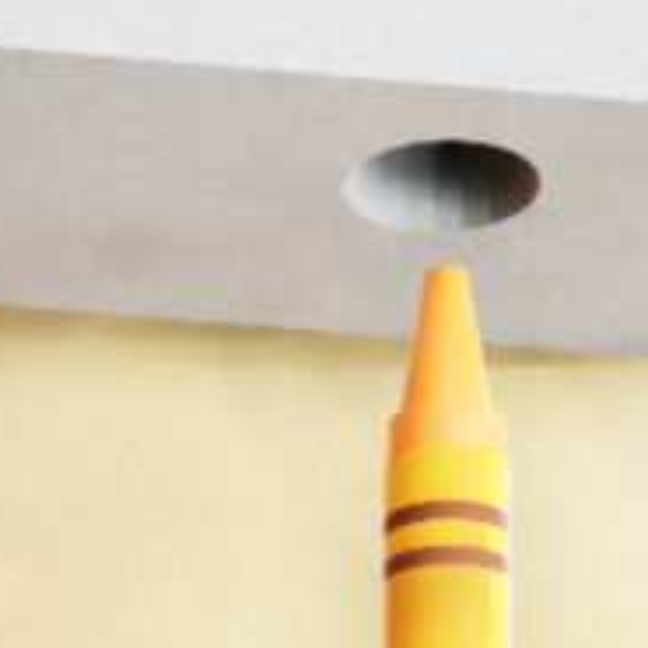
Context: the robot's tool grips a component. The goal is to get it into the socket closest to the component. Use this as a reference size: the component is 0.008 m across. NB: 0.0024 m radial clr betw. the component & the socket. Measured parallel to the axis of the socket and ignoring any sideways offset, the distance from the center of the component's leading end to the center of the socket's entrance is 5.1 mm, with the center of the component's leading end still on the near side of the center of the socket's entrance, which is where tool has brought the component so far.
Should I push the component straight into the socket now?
Yes. It's lined up and straight, so guide it straight in.
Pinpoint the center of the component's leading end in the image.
(445, 268)
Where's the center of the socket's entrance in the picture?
(441, 187)
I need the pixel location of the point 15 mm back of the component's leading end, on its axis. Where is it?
(446, 482)
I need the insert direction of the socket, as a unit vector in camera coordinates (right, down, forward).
[0.05, -0.97, 0.24]
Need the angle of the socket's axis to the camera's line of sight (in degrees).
63°
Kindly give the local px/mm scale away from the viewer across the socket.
7.2
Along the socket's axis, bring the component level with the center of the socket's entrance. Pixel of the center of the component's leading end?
(446, 198)
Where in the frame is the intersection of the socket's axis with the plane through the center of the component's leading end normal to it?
(441, 258)
